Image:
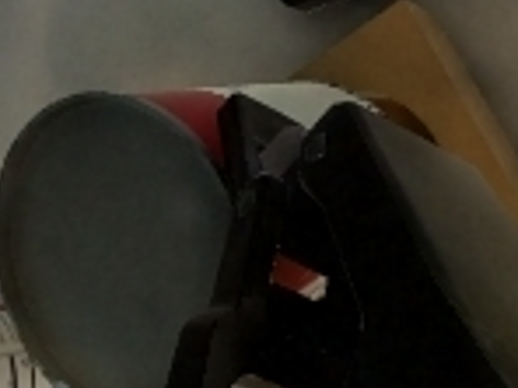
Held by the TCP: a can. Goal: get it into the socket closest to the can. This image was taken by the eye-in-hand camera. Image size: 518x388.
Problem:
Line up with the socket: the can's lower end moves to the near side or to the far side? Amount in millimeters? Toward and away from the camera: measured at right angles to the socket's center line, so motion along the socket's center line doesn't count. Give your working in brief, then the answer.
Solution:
Leading end at (308, 183), socket at (345, 192)
Gap along the axis ≈ 14.0 mm
Pushed straight in, it lands at (327, 185)
Its miss has a component of 18.4 px to the far side
Scale that way ≈ 2.39 px/mm
Offset = 18.4 / 2.39 = 7.7 mm
So: near side, 7.7 mm
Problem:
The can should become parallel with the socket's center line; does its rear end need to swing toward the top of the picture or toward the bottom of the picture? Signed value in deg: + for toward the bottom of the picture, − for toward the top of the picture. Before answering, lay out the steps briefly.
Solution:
Leading end at (308, 183)
50 mm back along its center line: (239, 209)
If it were straight, that would be at (222, 175)
The difference has a component of 31.7 px toward the bottom of the picture
At about 3.3 px/mm, that's 31.7 / 3.3 = 9.6 mm
Its rear end leans asin(9.6 / 50) = 11° that way, so its leading end points toward the top of the picture
So: -11
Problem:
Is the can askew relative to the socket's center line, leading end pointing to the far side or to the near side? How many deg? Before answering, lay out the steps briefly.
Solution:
Leading end at (308, 183)
50 mm back along its center line: (239, 209)
If it were straight, that would be at (222, 175)
The difference has a component of 16.3 px to the near side
At about 2.6 px/mm, that's 16.3 / 2.6 = 6.3 mm
Its rear end leans asin(6.3 / 50) = 7° that way, so its leading end points to the far side
So: far side, 7°
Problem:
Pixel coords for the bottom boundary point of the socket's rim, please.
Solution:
(339, 298)
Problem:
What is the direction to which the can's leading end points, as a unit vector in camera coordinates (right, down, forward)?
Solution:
[0.57, -0.07, 0.82]
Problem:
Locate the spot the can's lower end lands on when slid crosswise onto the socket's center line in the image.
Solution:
(326, 191)
